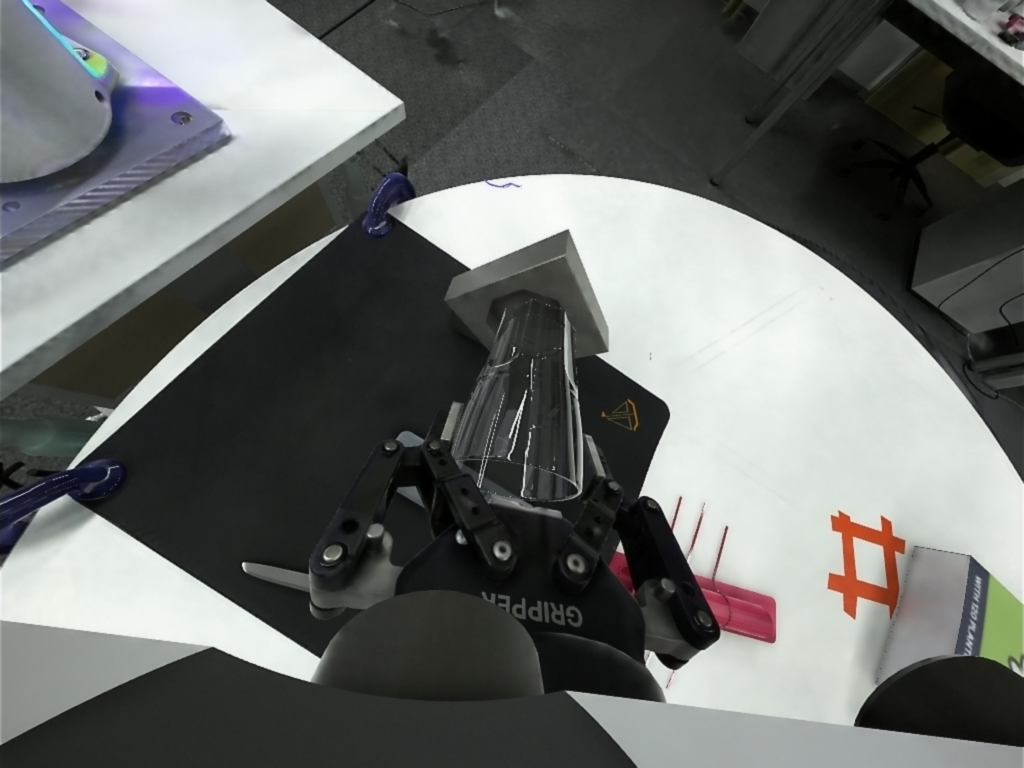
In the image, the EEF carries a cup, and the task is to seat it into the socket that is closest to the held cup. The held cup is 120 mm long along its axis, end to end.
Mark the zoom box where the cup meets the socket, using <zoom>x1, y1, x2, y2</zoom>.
<zoom>370, 240, 700, 570</zoom>
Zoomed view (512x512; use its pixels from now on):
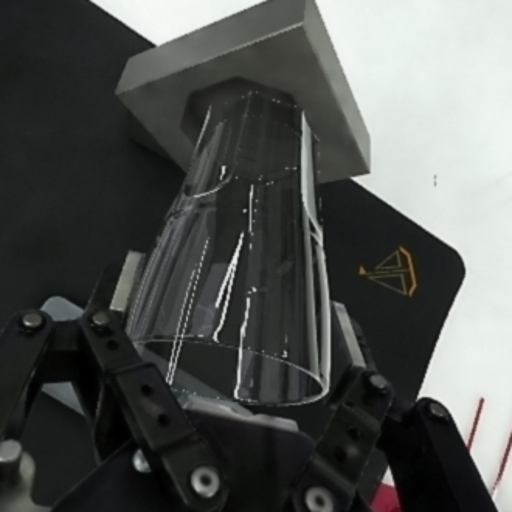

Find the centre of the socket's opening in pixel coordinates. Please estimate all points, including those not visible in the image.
[243, 129]

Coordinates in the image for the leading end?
[258, 137]

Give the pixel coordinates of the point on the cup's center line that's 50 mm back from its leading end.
[244, 219]

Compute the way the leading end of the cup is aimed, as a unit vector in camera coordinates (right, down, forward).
[0.17, -0.83, 0.53]

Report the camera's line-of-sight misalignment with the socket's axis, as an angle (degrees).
47°

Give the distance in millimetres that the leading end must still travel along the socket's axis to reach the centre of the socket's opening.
1 mm

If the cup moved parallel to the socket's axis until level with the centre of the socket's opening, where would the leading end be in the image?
[258, 136]

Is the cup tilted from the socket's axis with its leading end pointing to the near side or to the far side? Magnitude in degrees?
0°

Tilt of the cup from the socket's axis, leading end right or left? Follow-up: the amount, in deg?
0°
